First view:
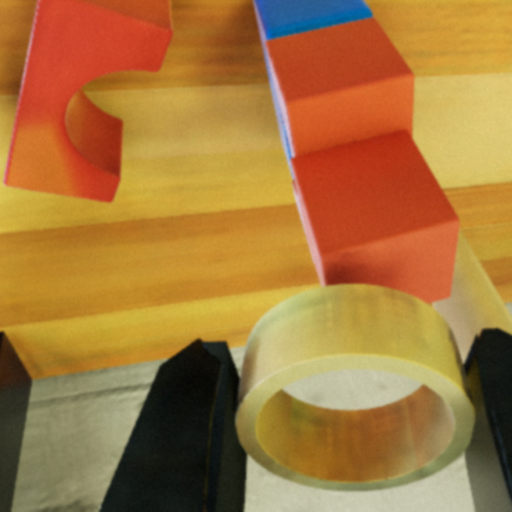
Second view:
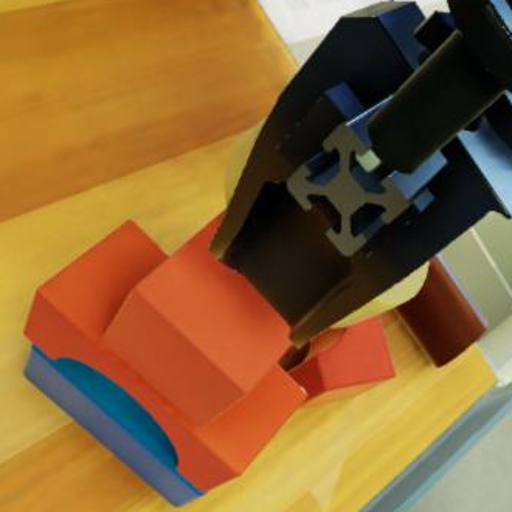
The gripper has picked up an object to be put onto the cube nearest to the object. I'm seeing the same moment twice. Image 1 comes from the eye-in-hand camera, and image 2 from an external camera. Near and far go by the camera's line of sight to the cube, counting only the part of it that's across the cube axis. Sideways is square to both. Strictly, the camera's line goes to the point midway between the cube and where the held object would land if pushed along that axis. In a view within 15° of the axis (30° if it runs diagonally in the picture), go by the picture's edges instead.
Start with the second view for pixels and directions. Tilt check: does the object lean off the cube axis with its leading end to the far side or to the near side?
near side
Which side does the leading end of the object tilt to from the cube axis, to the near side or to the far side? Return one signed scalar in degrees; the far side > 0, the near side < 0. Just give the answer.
-13
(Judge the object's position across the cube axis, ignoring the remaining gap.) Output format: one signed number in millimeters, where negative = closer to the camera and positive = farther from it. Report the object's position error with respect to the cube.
14.0
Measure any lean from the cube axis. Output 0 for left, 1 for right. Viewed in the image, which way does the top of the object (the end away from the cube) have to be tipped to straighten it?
0
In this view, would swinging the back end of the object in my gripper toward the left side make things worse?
No
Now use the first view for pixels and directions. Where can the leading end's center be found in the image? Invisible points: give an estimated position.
(350, 359)
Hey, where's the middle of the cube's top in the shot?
(393, 280)
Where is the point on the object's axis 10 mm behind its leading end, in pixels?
(353, 406)
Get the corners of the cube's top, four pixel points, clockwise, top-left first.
(320, 258), (462, 219), (452, 299), (334, 332)
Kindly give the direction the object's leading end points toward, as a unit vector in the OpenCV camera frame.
[0.02, -0.55, 0.84]
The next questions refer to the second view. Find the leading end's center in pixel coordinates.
(308, 229)
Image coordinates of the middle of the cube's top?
(237, 297)
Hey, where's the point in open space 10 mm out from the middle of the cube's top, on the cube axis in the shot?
(256, 278)
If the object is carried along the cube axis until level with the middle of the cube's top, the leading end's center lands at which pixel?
(278, 259)
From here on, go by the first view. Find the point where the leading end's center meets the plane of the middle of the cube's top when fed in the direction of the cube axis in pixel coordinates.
(331, 297)
